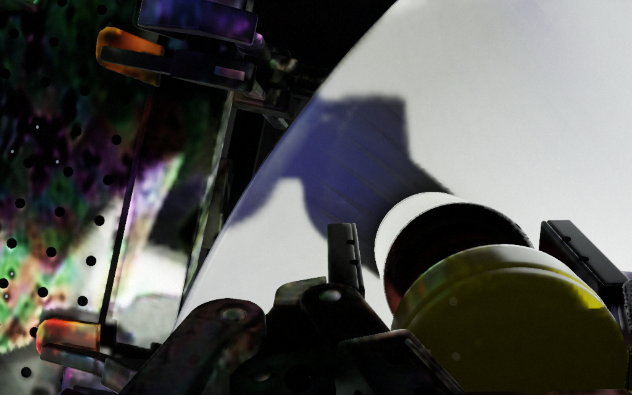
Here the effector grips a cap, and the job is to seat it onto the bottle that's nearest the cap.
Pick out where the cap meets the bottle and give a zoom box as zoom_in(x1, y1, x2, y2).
zoom_in(272, 35, 632, 395)
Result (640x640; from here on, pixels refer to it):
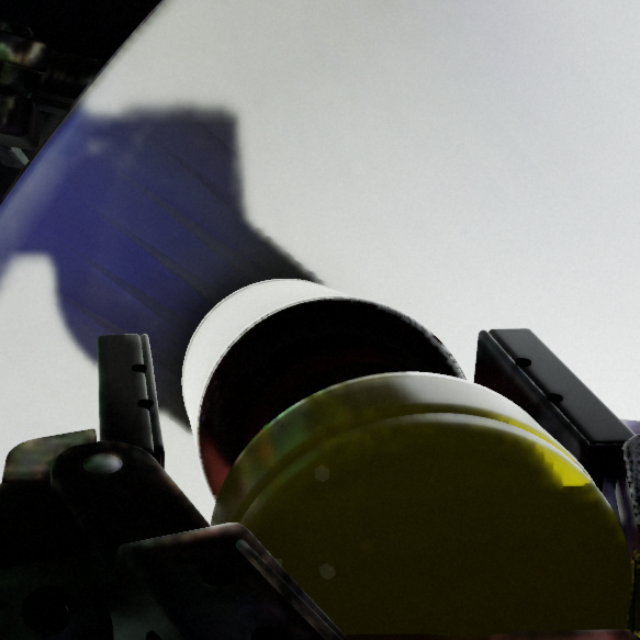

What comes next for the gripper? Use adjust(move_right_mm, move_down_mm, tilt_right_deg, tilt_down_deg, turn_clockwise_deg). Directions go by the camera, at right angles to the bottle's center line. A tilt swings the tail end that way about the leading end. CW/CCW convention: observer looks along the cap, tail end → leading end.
adjust(7.9, 3.3, -3, -16, 0)

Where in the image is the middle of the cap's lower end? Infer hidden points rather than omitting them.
(391, 540)

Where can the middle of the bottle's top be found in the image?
(363, 464)

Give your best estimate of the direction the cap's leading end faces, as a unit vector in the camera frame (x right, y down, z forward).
[0.00, -0.32, 0.95]

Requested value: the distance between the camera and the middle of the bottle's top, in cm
18.9 cm

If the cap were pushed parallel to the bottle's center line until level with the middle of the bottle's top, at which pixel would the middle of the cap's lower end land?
(312, 442)
